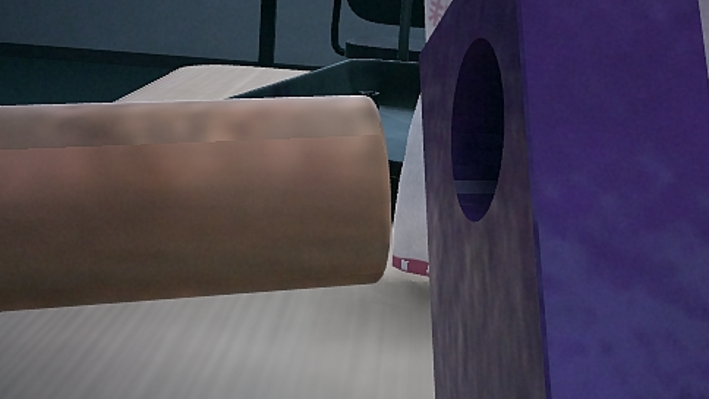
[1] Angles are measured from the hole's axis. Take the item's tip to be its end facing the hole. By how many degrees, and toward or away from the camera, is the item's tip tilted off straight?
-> 2 degrees, toward the camera.

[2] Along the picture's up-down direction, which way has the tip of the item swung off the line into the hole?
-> Upward

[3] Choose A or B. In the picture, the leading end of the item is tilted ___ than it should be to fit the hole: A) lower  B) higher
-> B

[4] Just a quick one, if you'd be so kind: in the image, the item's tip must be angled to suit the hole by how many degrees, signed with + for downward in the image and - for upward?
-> +4°

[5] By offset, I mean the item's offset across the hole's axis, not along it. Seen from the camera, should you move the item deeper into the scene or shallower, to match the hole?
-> Deeper

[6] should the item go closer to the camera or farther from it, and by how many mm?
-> farther from the camera, 7.5 mm

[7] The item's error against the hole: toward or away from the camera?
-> Toward

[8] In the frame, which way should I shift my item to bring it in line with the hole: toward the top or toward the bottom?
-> top
